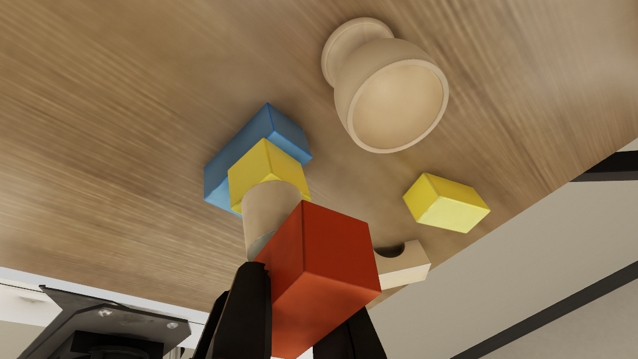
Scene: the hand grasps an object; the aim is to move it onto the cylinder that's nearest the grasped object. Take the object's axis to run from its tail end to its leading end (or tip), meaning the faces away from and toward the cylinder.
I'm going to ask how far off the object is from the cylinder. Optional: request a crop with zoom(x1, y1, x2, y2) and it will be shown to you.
zoom(170, 149, 380, 359)
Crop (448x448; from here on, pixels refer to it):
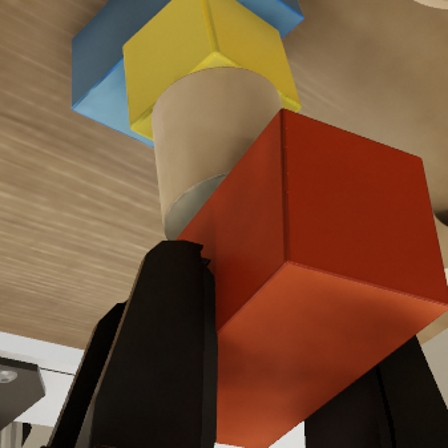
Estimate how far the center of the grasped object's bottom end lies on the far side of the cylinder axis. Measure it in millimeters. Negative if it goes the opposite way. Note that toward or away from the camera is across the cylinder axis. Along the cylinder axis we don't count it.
-4.1
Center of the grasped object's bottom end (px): (270, 226)
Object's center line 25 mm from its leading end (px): (273, 350)
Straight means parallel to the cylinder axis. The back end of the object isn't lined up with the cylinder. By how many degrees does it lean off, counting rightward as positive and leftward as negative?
-10°
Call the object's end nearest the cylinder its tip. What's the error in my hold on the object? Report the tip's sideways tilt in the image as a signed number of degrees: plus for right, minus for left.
10°
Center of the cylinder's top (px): (238, 218)
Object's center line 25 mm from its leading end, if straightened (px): (297, 346)
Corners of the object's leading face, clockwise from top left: (279, 105), (424, 157), (263, 314), (138, 285)
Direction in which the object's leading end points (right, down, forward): [-0.07, -0.68, 0.73]
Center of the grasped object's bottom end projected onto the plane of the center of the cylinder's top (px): (264, 200)
